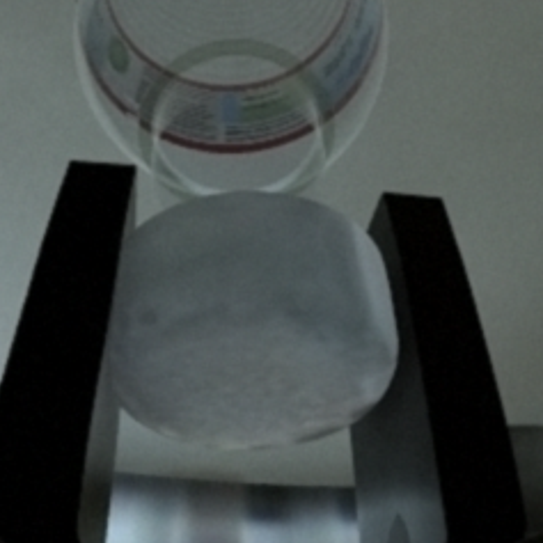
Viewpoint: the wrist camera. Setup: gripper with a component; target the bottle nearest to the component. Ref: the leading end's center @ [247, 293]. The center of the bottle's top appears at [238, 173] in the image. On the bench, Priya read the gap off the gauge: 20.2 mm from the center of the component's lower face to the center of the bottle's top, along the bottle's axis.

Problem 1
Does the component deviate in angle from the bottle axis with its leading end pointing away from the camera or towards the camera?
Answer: Towards
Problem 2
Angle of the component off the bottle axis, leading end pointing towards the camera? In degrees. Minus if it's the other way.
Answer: 5.4
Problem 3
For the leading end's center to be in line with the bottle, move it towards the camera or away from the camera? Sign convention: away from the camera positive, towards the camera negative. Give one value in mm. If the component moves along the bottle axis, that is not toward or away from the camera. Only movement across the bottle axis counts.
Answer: -1.6
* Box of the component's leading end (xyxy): [109, 186, 384, 371]
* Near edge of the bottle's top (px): [234, 92]
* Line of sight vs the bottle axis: 32.8 degrees
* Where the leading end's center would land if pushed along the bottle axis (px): [241, 183]
